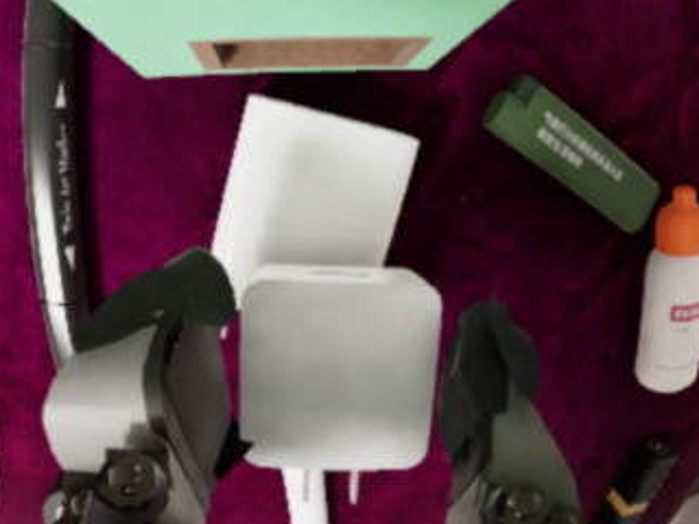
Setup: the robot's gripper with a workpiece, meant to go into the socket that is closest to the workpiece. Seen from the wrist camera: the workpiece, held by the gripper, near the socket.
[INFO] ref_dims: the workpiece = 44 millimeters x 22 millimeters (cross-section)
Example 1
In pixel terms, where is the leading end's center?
[341, 273]

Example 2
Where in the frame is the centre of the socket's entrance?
[309, 54]

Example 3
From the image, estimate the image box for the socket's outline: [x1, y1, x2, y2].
[211, 40, 410, 68]

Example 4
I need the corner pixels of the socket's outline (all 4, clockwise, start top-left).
[211, 43], [410, 40], [389, 64], [222, 68]

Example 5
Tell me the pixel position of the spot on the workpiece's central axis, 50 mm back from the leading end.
[331, 458]

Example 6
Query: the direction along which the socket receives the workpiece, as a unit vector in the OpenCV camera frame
[-0.04, -1.00, 0.06]

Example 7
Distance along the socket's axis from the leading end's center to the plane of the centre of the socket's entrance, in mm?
53 mm

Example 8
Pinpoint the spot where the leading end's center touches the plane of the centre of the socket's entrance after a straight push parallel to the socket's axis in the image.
[331, 50]

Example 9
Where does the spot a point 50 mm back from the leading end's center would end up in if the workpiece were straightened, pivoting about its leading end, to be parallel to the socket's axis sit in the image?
[346, 457]

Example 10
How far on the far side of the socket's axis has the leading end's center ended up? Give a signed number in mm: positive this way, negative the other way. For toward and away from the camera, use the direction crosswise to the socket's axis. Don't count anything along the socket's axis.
-2

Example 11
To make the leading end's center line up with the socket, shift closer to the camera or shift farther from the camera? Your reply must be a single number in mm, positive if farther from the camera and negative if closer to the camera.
2

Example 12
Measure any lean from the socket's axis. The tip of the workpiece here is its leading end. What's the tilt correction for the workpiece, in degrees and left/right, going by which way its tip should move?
5° left

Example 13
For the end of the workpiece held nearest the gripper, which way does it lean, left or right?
left

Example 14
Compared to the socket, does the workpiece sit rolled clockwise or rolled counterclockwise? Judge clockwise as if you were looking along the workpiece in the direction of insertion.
counterclockwise

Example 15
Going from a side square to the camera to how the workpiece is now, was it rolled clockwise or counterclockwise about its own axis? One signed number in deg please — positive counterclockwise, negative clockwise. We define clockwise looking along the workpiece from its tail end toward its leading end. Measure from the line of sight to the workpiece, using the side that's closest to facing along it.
-4
